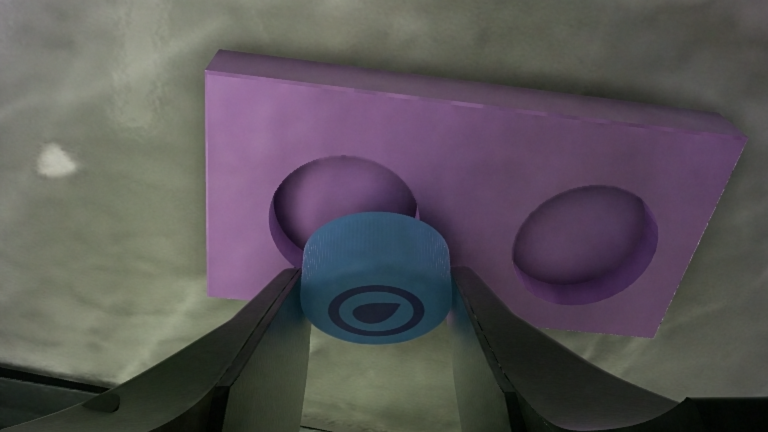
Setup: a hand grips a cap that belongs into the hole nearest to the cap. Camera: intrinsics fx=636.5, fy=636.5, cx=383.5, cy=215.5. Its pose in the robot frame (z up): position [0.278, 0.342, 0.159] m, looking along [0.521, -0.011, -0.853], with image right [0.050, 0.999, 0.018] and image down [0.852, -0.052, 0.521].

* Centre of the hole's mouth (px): [344, 223]
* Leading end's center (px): [376, 258]
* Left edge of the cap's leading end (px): [303, 257]
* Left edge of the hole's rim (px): [268, 221]
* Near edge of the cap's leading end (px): [379, 211]
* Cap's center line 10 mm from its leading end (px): [376, 295]
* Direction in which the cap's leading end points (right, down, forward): [-0.01, -0.76, 0.64]
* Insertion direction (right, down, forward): [-0.02, -0.52, 0.85]
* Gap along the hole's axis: 7 mm
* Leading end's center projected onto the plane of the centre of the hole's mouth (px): [376, 241]
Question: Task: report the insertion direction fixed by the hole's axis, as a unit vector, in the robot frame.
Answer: [0.00, 0.00, -1.00]
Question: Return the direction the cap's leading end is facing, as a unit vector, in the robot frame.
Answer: [-0.32, 0.03, -0.95]
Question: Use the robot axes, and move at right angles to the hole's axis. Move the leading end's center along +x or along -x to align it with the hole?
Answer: -x
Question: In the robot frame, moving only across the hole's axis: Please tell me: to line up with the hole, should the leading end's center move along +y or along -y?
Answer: -y
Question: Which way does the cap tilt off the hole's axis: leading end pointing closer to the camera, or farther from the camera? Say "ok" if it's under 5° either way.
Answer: Closer
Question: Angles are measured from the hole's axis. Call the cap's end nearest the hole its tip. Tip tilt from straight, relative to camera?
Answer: 18° toward the camera.
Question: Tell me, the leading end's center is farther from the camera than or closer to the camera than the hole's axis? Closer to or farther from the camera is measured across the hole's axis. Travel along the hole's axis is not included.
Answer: Farther
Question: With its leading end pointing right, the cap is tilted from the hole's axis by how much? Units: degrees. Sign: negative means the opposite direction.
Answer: 0
